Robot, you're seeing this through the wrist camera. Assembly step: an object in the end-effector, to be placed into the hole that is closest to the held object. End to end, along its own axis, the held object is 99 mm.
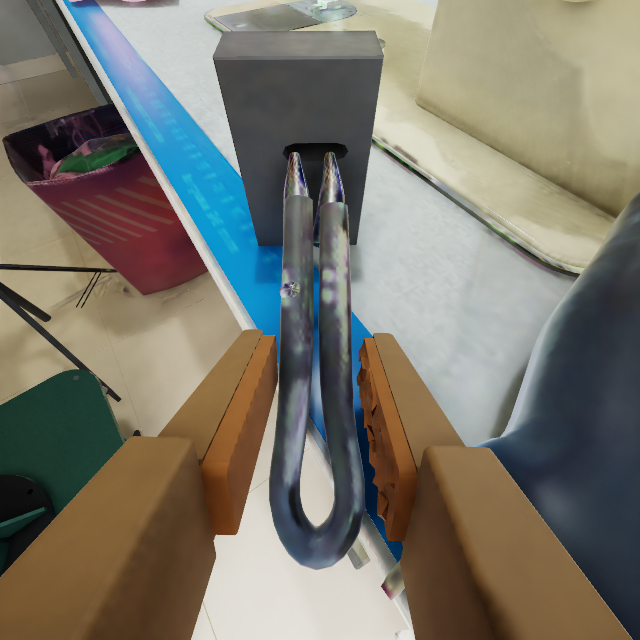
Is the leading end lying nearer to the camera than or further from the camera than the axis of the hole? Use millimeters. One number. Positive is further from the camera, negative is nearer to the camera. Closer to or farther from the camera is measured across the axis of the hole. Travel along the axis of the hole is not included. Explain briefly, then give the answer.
Leading end at [312, 152], hole at [315, 152]
Gap along the axis ≈ 0.8 mm
Pushed straight in, it lands at [312, 151]
Its miss has a component of 1.5 px nearer to the camera
Scale that way ≈ 3.58 px/mm
Offset = 1.5 / 3.58 = 0.4 mm
Answer: -0.4

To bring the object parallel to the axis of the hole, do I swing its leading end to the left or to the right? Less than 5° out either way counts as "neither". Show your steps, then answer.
Leading end at [312, 152]
50 mm back along its center line: [312, 326]
If it were straight, that would be at [314, 297]
The difference has a component of 3.0 px to the left
At about 4.62 px/mm, that's 3.0 / 4.62 = 0.6 mm
Its back end leans asin(0.6 / 50) = 1° that way, so its leading end points to the right
Answer: neither

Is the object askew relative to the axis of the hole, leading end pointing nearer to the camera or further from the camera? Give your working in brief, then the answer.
If it were straight, the object would be seen about 29° from end-on
It's seen about 47° from end-on
Its back end leans 47 - 29 = 18° further from the camera, so its leading end points nearer to the camera
Answer: nearer

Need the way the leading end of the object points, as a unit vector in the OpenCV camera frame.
[-0.01, -0.97, 0.23]

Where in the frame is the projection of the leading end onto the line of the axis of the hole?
[315, 154]
